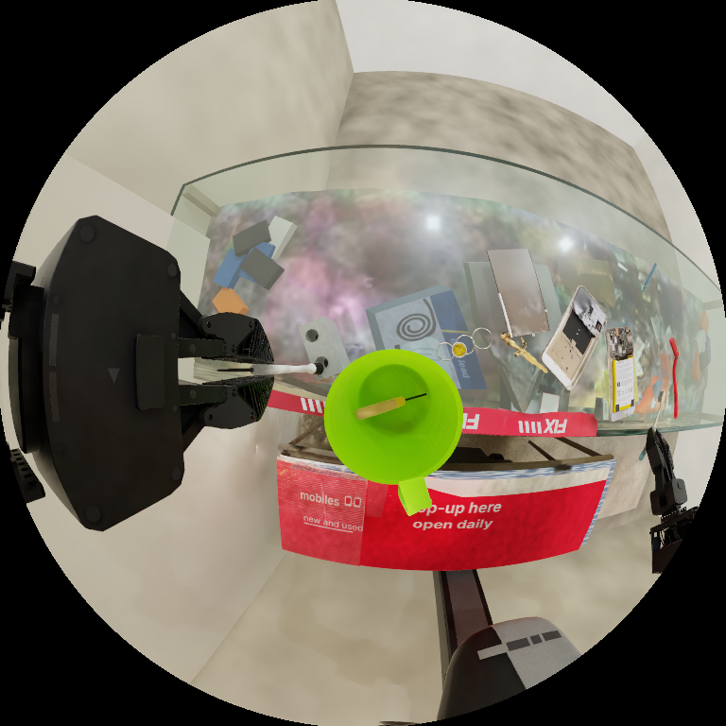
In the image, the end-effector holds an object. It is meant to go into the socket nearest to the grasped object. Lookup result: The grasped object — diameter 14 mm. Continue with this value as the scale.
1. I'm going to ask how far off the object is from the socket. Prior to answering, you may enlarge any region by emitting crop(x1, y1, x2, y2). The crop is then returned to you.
crop(270, 300, 370, 400)
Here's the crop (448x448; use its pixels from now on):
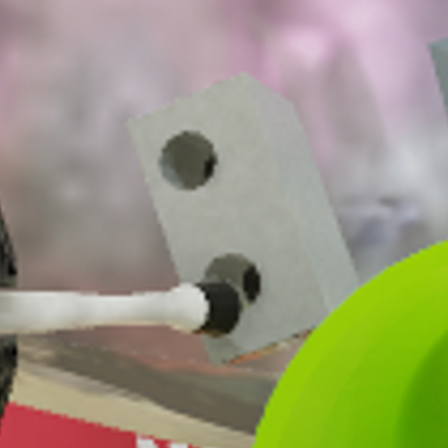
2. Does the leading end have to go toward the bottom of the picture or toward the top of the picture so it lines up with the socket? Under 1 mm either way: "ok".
up
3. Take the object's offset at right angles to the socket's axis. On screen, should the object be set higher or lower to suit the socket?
higher
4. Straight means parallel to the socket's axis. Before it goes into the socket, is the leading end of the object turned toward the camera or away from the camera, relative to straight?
toward
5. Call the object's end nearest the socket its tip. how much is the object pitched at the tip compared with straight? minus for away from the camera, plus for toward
+15°
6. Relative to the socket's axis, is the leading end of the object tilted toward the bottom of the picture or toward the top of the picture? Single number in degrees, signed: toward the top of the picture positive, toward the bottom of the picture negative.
-1
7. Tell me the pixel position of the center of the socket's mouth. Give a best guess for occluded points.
[231, 283]
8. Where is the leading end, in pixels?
[218, 307]
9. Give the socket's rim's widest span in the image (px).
62
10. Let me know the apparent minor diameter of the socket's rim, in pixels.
58
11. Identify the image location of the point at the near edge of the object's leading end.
[243, 307]
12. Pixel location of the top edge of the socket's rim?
[230, 253]
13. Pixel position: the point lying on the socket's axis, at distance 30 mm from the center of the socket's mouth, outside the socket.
[191, 283]
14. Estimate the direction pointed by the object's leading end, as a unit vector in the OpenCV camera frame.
[0.39, 0.01, 0.92]
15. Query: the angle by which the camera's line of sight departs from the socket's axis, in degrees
17
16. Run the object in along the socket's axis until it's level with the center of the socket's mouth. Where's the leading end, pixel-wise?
[239, 306]
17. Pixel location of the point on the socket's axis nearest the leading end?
[209, 283]
